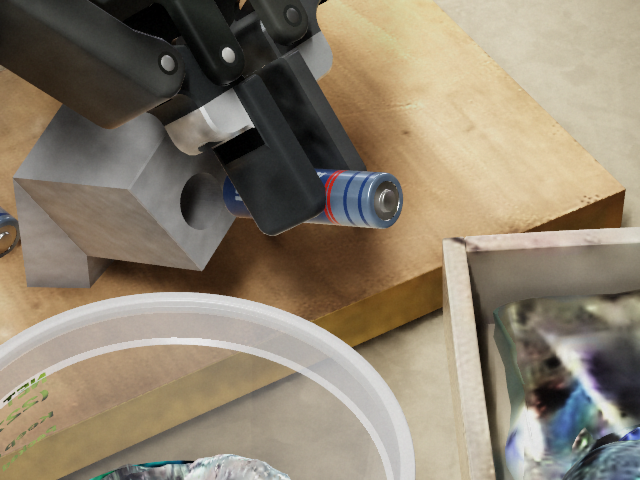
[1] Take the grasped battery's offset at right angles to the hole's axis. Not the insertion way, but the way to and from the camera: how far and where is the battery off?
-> 3.2 mm too far from the camera
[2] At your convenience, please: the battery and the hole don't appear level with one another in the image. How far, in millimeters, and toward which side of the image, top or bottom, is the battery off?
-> Toward the top, 3.7 mm
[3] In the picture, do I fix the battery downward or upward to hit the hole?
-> Fix it downward in the picture.
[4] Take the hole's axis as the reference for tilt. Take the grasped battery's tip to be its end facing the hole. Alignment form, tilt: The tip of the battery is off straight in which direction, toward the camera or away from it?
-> The tip is off straight by 3° toward the camera.
